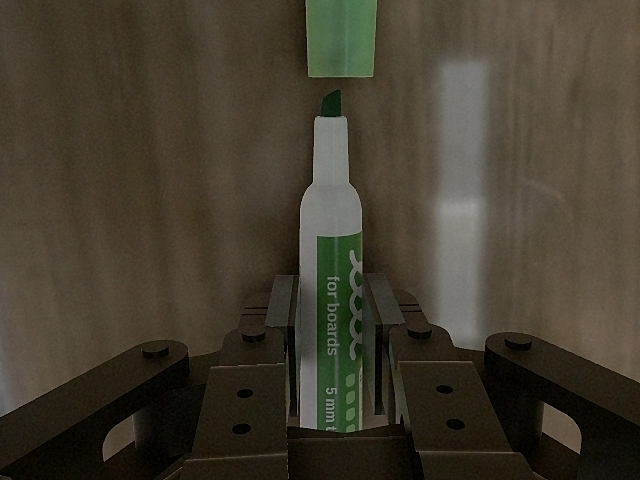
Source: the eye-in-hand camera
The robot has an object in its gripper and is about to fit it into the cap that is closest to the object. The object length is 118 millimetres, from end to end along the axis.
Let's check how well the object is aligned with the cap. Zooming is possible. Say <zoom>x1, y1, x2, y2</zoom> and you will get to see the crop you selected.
<zoom>270, 30, 470, 230</zoom>
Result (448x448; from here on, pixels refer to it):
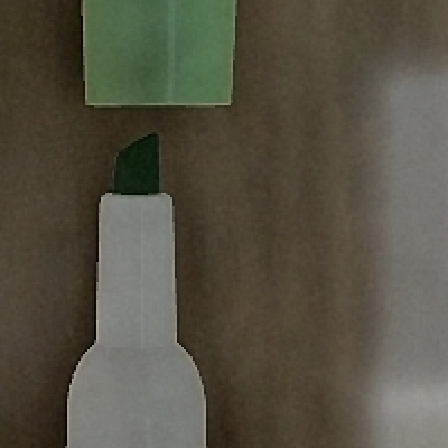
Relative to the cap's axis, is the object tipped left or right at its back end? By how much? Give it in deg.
0°
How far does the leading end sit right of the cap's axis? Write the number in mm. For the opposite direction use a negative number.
-1.6
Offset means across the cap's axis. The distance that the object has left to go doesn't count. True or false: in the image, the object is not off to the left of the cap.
False
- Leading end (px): (143, 132)
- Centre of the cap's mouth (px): (158, 105)
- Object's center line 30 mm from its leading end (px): (143, 403)
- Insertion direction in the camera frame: [0.00, -0.97, -0.26]
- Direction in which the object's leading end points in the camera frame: [-0.01, -0.97, -0.25]
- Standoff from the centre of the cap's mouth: 2.9 mm
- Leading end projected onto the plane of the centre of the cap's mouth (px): (143, 105)
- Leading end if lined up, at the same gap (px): (158, 132)
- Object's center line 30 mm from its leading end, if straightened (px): (142, 402)
